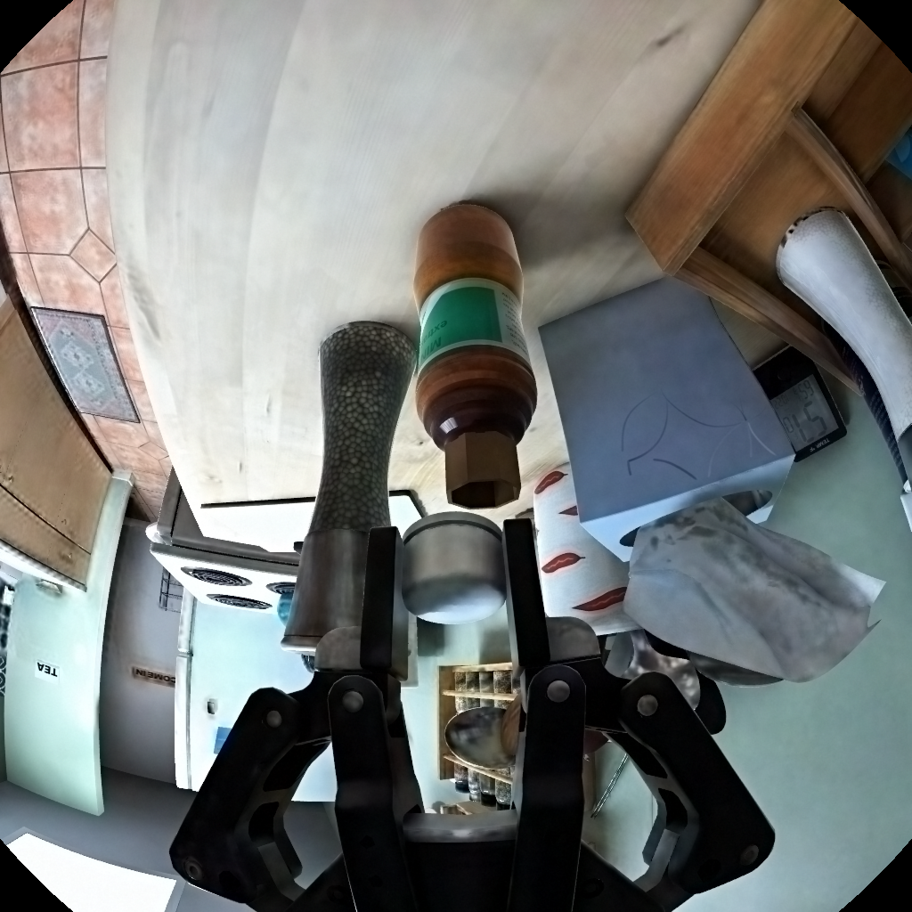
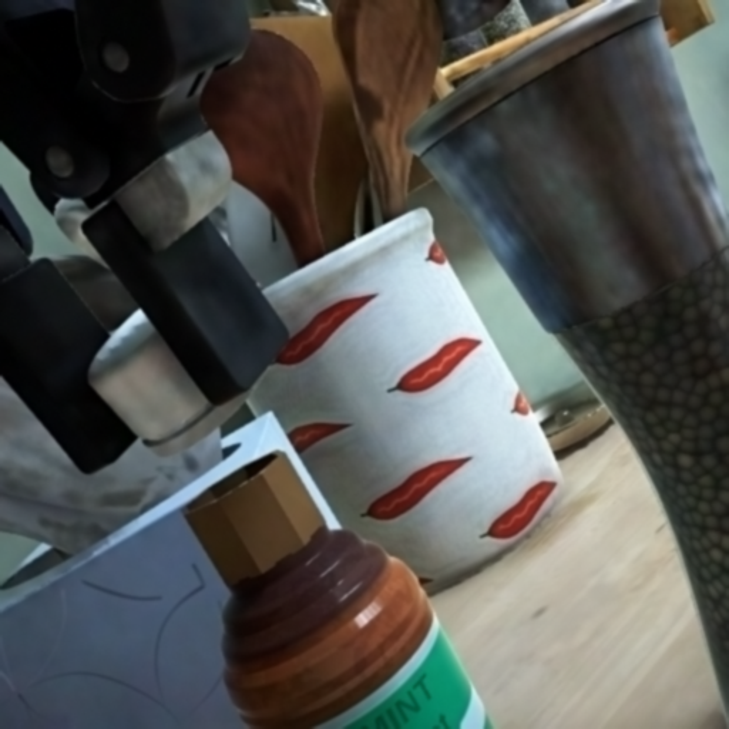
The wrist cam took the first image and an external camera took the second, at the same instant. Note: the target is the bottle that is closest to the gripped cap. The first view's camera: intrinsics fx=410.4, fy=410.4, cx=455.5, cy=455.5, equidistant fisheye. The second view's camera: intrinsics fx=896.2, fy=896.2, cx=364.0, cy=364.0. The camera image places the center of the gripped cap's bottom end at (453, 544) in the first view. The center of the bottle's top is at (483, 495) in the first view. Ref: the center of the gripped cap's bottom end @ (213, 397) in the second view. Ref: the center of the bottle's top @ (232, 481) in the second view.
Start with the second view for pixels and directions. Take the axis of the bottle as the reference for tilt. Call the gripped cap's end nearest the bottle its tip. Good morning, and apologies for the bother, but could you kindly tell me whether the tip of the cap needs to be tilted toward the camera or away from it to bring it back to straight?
Toward

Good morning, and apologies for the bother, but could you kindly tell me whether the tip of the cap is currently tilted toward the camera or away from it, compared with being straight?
Away

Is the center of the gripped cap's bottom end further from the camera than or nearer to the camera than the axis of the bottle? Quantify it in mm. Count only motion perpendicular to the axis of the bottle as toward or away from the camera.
9.3 mm nearer

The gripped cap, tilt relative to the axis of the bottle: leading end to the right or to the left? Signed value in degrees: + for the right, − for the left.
13.1

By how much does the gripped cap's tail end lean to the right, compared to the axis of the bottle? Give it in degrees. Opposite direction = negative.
-13.1
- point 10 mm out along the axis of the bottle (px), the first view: (485, 525)
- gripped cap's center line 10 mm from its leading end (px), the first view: (453, 573)
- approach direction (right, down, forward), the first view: [-0.04, -0.87, 0.49]
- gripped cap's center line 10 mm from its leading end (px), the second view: (176, 360)
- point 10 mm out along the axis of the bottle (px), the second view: (206, 438)
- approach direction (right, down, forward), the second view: [0.49, 0.86, 0.11]
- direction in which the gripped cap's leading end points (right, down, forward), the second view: [0.61, 0.70, 0.39]
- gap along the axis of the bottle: 16.8 mm
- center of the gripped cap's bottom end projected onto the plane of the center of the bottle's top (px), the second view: (258, 473)
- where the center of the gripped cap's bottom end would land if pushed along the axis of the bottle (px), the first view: (451, 492)
